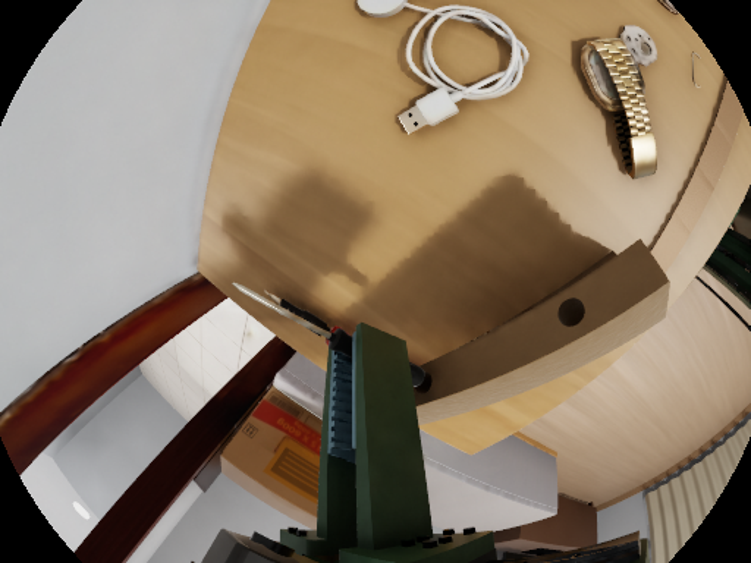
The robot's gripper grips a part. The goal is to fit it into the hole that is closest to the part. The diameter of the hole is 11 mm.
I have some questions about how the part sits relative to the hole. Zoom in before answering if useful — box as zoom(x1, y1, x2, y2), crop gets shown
zoom(300, 330, 450, 480)
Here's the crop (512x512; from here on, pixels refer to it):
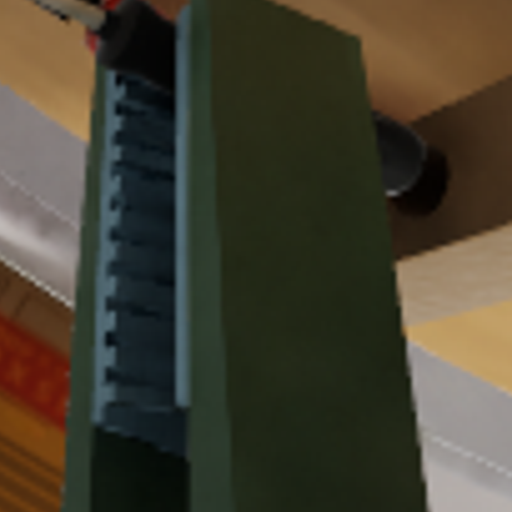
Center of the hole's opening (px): (419, 181)
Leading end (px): (405, 165)
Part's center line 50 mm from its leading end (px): (98, 21)
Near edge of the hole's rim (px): (447, 189)
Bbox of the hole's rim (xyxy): [391, 144, 449, 219]
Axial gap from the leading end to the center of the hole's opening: 3 mm
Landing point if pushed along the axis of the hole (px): (421, 169)
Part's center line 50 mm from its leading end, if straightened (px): (95, 66)
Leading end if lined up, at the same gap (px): (403, 177)
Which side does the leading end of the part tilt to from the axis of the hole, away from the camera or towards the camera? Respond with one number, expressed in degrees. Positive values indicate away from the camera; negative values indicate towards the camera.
-4
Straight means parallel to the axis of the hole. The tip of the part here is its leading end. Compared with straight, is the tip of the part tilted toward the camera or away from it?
The tip is tilted 4° toward the camera.
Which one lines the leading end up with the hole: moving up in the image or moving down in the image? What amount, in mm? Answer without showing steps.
Down, 2 mm
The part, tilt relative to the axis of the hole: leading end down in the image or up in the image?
Down
